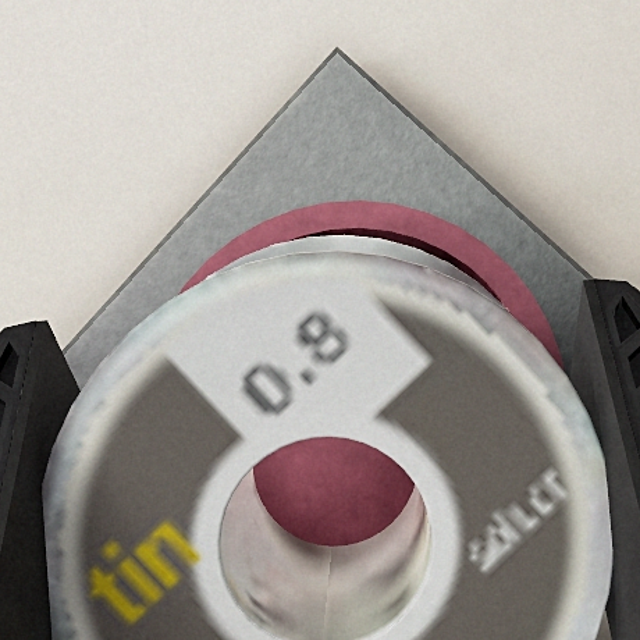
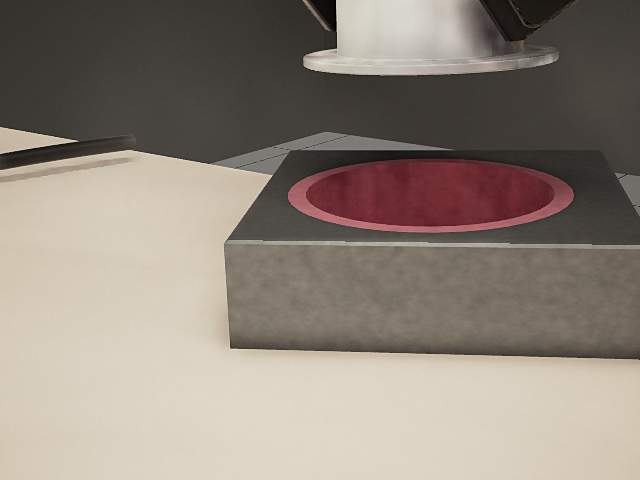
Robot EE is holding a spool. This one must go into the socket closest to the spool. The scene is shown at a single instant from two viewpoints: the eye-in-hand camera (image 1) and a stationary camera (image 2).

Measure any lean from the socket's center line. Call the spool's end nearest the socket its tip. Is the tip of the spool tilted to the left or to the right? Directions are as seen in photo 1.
The tip is tilted to the left.
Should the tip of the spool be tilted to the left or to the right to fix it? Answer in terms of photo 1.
The tip should be tilted to the right.
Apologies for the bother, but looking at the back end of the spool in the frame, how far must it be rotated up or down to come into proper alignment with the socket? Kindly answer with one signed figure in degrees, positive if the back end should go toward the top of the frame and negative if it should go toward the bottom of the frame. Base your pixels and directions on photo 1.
+2°
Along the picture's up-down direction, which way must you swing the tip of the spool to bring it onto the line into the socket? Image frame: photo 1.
Downward
